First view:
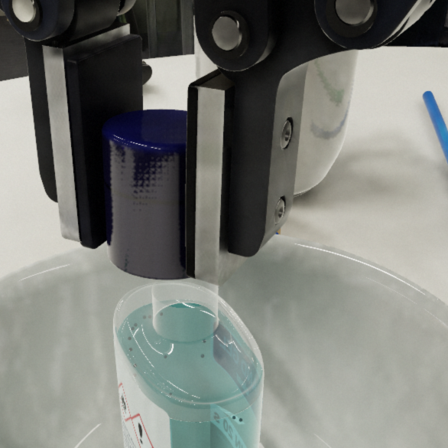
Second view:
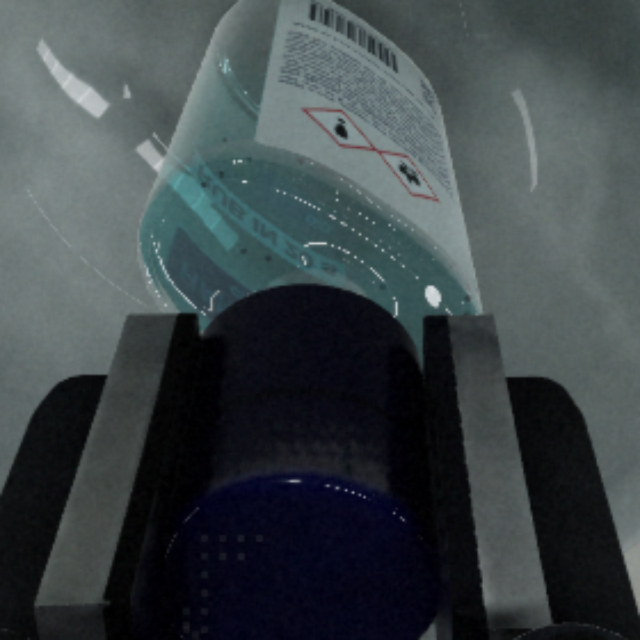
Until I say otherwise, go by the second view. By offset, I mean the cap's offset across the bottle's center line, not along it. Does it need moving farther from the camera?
Yes.

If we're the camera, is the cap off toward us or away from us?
toward us

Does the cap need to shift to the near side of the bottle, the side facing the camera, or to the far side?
far

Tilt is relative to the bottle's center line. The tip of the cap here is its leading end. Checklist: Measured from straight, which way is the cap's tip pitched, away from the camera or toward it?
The tip is pitched 6.1° toward the camera.

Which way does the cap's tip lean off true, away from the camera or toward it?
Toward

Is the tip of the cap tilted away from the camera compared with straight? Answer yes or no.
no

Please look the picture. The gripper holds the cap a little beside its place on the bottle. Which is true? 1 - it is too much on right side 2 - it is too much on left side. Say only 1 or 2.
2

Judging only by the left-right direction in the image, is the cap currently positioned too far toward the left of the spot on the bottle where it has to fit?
Yes
